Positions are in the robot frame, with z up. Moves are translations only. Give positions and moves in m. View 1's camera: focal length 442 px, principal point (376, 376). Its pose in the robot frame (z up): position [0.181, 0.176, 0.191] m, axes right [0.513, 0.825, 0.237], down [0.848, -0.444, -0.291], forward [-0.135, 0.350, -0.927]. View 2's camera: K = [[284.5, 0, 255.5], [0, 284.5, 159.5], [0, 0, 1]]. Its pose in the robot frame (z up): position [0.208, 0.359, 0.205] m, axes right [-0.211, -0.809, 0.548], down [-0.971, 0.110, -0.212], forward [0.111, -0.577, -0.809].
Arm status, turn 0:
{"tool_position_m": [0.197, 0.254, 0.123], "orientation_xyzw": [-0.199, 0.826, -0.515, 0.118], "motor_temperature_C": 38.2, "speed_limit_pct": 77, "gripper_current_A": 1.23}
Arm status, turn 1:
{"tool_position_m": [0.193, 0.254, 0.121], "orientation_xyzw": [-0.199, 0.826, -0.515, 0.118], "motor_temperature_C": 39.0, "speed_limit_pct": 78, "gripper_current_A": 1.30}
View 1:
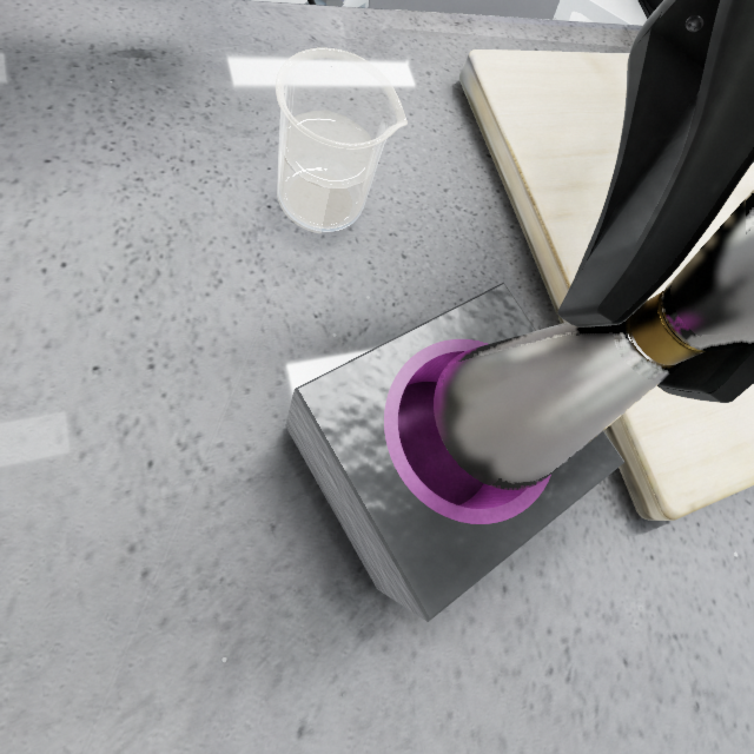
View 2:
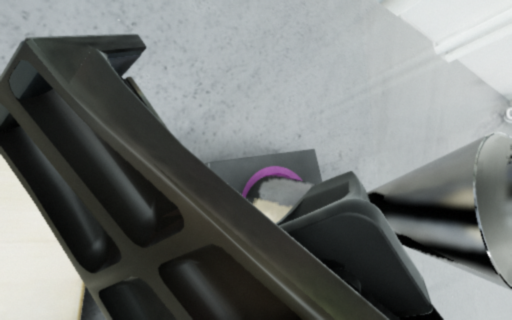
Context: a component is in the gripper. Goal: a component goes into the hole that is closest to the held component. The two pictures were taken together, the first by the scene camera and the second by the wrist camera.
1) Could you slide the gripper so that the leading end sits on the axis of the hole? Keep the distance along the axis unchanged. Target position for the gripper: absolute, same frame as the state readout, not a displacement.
[0.192, 0.247, 0.121]

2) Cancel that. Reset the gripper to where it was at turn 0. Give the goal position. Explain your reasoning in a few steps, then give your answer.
Now at [0.193, 0.254, 0.121]
Move by [0.004, 0.000, 0.002]
x: 0.193 + 0.004 = 0.197
y: 0.254 + 0.000 = 0.254
z: 0.121 + 0.002 = 0.123
Answer: [0.197, 0.254, 0.123]

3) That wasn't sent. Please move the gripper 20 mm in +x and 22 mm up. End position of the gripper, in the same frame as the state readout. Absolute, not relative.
[0.213, 0.254, 0.143]
